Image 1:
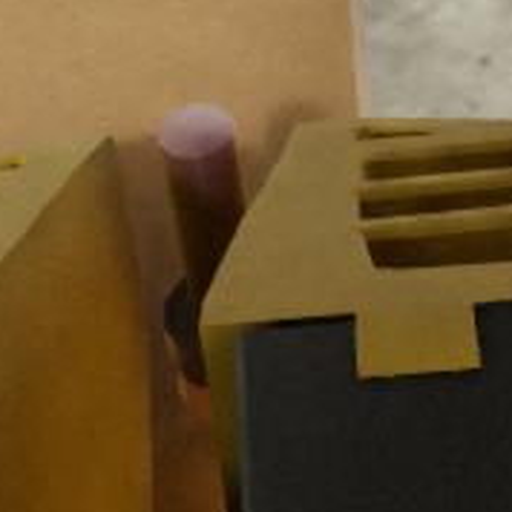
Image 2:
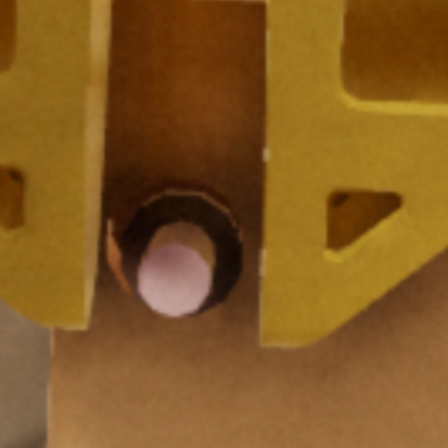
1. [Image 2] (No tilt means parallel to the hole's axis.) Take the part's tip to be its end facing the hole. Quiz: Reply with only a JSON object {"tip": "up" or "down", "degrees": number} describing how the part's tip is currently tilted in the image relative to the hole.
{"tip": "down", "degrees": 3}
